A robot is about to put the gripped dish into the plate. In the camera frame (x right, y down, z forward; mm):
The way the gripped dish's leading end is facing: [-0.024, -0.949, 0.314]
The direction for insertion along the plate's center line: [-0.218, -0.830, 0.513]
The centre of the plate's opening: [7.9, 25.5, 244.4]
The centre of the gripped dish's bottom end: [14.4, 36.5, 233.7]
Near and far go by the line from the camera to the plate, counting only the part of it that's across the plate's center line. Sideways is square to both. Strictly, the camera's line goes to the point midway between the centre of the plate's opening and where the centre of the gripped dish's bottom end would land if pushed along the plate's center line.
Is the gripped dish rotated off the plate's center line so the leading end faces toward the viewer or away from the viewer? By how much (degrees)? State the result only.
toward, 12.0°
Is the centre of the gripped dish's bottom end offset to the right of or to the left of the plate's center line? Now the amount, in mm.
right, 3.5 mm
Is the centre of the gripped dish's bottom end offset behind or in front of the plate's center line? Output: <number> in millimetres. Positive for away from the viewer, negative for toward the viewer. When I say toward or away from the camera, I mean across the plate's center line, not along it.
-2.9
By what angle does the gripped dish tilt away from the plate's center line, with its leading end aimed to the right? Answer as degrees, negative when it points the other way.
12.7
